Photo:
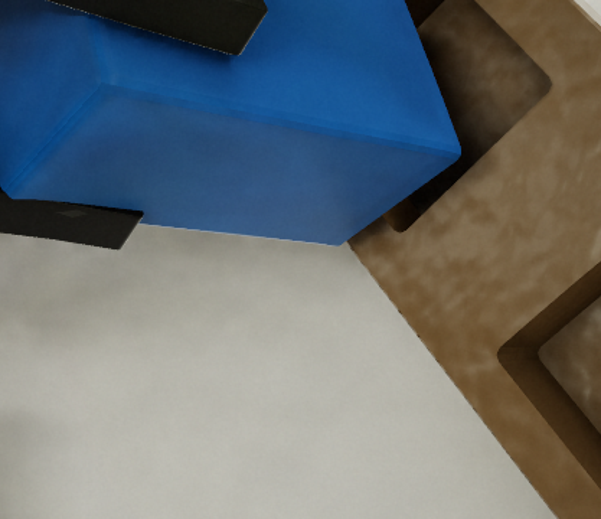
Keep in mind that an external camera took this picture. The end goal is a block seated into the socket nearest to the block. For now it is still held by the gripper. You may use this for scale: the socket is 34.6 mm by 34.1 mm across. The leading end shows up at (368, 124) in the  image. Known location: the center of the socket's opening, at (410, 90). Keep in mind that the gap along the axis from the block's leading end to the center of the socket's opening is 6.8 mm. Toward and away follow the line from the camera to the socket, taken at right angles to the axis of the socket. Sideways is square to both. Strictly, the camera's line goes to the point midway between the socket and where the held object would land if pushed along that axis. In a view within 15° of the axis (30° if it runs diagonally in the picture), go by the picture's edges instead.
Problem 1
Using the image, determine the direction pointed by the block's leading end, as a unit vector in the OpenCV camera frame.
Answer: [0.78, 0.07, 0.63]
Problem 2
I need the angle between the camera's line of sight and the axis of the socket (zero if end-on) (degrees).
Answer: 29
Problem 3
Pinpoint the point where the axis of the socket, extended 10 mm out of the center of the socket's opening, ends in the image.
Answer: (381, 77)
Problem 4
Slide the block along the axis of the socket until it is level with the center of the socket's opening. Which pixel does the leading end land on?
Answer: (388, 131)
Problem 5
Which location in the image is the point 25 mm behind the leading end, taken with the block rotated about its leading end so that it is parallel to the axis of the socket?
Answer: (282, 94)
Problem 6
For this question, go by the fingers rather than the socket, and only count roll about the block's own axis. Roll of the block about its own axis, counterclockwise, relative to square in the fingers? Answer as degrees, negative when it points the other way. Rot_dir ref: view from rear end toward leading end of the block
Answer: -15
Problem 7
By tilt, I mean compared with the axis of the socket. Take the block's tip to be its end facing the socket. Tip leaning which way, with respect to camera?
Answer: Toward the camera.
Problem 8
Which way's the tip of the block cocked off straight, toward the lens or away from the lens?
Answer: Toward
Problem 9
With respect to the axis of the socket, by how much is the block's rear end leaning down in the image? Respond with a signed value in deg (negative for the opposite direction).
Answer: 6
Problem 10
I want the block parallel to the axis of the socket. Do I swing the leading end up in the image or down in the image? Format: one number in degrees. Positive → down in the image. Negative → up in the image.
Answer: 6
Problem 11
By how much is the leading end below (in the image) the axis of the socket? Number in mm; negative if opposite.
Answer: 7.4
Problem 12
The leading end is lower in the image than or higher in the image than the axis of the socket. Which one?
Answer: Lower
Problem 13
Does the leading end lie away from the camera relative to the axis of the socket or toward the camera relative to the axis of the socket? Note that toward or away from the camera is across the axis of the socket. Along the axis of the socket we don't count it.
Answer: Away
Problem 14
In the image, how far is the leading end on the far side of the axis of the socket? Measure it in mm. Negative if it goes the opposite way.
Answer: 0.9
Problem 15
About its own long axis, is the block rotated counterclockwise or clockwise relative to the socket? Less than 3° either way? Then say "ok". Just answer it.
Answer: Clockwise
